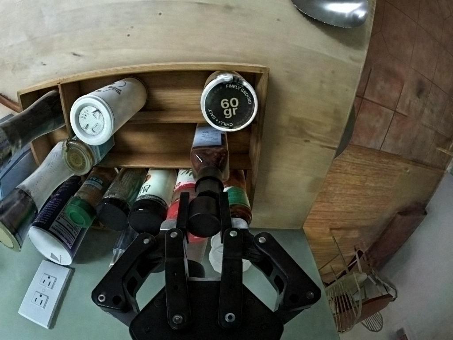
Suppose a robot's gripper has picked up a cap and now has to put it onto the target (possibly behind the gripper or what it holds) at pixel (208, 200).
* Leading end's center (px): (204, 208)
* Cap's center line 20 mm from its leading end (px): (204, 226)
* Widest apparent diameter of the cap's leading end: 32 px
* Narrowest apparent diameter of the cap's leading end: 24 px
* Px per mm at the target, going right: 1.2
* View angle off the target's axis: 40°
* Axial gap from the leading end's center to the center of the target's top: 5.6 mm
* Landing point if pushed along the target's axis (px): (204, 204)
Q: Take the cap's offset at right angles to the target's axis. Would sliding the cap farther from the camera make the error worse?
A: Yes
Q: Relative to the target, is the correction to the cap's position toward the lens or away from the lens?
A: Toward the lens
